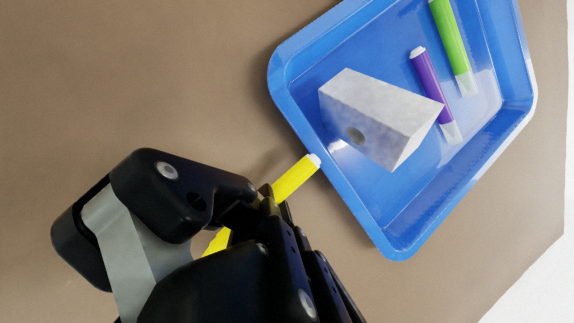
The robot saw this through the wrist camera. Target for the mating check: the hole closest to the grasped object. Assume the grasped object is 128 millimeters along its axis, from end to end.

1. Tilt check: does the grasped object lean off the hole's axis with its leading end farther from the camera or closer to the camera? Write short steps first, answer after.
If it were straight, the grasped object would be seen about 73° from end-on
It's seen about 79° from end-on
Its tail end leans 79 - 73 = 6° farther from the camera, so its leading end points closer to the camera
Answer: Closer
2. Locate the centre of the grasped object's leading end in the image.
(317, 157)
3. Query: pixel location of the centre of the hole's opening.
(355, 136)
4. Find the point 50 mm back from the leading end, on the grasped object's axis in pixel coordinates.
(271, 198)
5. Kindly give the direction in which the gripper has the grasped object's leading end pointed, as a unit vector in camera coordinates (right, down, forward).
[0.75, -0.66, 0.05]
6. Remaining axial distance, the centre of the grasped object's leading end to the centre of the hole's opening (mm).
37.7 mm
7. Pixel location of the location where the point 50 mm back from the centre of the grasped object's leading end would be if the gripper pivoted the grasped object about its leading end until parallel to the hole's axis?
(269, 198)
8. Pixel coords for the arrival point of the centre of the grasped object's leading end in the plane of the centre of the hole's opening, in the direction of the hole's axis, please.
(349, 129)
